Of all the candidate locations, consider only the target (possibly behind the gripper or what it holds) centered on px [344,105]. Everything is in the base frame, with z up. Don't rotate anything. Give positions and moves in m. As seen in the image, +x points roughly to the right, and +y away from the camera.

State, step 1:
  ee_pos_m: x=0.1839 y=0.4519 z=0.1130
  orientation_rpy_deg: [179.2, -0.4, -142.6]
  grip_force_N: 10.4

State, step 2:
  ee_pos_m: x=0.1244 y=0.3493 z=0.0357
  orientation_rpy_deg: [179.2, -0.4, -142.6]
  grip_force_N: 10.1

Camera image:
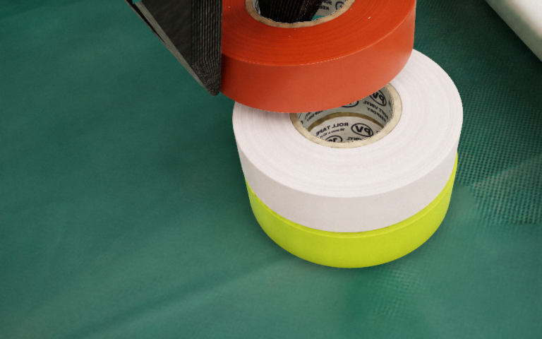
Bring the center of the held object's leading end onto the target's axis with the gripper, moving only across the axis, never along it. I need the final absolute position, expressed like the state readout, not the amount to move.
x=0.1364 y=0.3226 z=0.0357
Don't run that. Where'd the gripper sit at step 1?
x=0.1839 y=0.4519 z=0.1130
